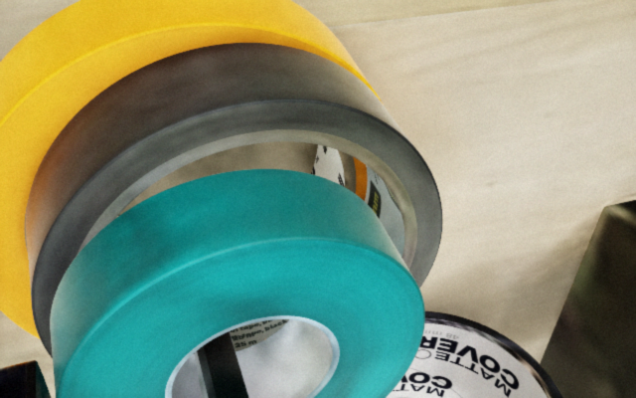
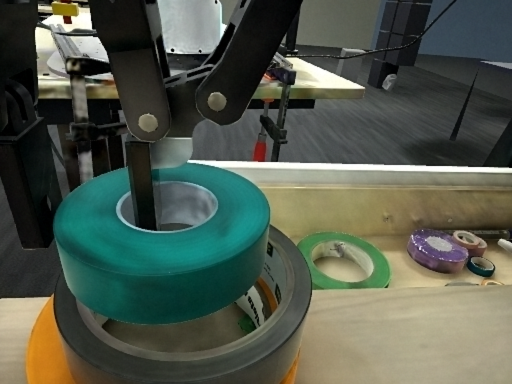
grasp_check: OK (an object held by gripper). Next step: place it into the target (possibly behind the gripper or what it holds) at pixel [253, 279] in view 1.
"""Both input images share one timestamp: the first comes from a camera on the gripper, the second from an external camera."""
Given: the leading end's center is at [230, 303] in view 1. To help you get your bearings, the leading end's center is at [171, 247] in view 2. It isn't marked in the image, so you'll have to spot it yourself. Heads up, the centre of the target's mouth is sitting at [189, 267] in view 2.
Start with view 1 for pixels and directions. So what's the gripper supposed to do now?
Shift the object 6 mm right and 4 mm farther from the camera. Then guide it straight in.
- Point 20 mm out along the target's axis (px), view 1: [279, 346]
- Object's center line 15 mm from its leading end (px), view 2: [169, 215]
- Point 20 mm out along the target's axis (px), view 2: [189, 225]
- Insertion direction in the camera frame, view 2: [-0.08, 0.87, 0.48]
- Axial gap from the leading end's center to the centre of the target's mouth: 8 mm
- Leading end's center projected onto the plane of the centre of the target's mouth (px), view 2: [171, 263]
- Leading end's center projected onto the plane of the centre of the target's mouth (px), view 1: [222, 278]

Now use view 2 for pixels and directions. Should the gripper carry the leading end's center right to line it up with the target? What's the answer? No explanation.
Yes
